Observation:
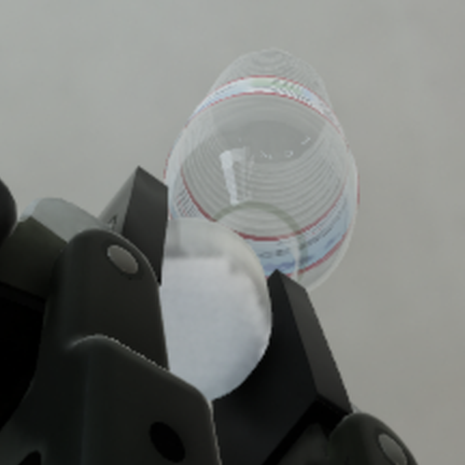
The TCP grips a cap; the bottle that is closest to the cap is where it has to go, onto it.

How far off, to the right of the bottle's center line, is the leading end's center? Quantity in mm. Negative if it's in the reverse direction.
-11.9
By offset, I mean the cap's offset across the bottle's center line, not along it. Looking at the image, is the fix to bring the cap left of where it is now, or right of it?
The fix is to bring it right.
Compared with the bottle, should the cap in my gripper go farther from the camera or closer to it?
It should go farther from the camera.
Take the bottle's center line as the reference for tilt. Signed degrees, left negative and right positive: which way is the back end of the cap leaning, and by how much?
+9°
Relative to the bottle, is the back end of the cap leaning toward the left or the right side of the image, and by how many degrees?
Toward the right side, 9 degrees
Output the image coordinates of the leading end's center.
[186, 293]
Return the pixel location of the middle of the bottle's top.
[250, 273]
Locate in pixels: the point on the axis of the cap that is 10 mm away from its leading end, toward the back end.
[186, 325]
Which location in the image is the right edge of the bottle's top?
[297, 284]
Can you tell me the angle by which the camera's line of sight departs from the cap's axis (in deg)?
29 deg
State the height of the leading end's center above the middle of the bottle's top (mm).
37.1 mm
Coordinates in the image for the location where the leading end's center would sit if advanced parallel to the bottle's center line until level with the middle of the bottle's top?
[210, 212]
